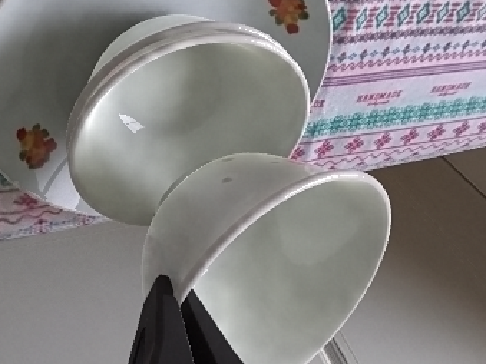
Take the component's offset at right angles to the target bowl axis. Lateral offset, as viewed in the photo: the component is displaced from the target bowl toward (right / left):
Left
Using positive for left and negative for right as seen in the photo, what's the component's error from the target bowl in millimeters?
+8.7 mm
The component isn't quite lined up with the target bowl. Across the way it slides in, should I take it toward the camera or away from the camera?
toward
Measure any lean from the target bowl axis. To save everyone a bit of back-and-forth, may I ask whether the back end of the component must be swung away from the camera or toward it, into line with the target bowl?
Away
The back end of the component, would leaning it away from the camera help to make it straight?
Yes
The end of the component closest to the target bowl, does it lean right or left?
It leans left.
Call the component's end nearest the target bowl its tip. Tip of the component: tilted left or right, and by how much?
Left by 15°
